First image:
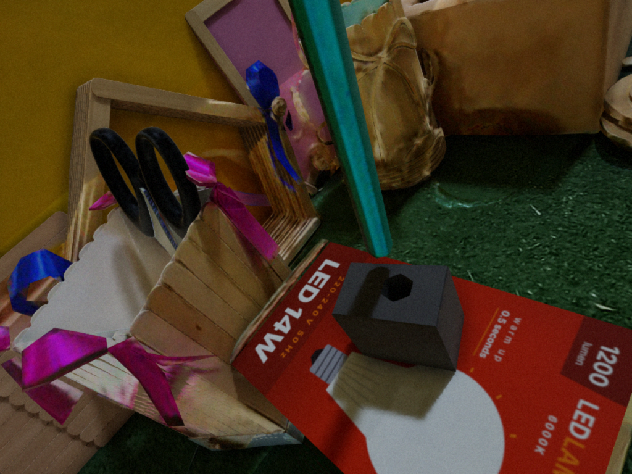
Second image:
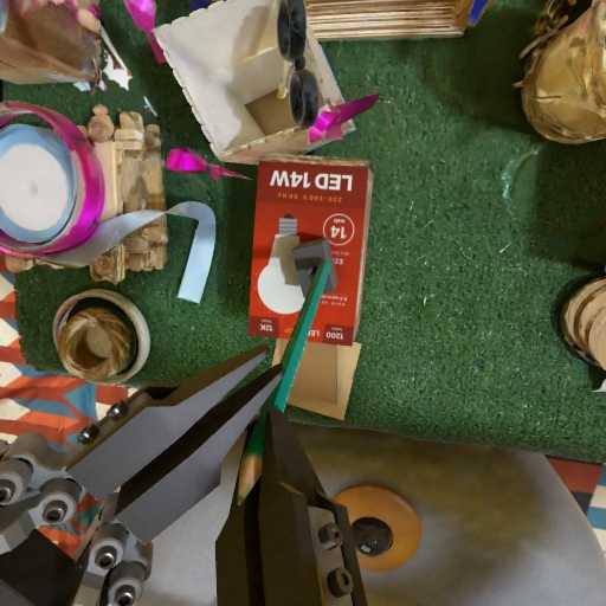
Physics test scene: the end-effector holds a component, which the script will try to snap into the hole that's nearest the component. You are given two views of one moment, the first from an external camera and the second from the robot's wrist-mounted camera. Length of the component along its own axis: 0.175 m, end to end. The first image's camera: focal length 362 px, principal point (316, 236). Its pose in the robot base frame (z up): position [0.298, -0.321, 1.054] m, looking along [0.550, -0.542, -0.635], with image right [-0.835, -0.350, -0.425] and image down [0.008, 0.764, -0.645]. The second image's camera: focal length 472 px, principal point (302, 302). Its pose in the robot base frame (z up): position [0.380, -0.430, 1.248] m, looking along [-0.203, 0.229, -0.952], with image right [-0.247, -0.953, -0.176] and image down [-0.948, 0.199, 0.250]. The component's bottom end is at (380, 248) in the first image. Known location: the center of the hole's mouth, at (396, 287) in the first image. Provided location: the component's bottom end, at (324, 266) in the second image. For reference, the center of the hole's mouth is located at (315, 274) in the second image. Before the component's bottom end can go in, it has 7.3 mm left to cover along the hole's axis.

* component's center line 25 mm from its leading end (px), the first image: (363, 188)
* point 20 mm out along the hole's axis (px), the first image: (374, 243)
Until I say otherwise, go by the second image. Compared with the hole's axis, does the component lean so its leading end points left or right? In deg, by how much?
0.4° left
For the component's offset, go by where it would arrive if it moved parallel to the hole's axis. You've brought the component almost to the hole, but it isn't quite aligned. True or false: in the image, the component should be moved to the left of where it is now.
True
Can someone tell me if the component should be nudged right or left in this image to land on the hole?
It should be nudged left.
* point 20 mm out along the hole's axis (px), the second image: (309, 281)
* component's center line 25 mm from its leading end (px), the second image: (318, 282)
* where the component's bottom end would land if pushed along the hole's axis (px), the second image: (326, 263)
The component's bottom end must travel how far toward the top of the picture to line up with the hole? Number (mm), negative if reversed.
-6.8
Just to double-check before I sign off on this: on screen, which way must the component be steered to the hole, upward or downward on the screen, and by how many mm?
Downward, 6.8 mm
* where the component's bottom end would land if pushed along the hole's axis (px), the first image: (387, 263)
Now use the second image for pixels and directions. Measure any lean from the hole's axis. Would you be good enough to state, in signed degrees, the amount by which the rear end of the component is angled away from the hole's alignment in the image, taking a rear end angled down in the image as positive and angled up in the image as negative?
+10.3°
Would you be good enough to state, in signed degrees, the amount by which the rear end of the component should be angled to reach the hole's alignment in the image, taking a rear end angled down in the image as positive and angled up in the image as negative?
-10.3°
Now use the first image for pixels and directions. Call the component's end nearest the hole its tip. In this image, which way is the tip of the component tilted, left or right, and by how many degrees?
Left, 6.9 degrees
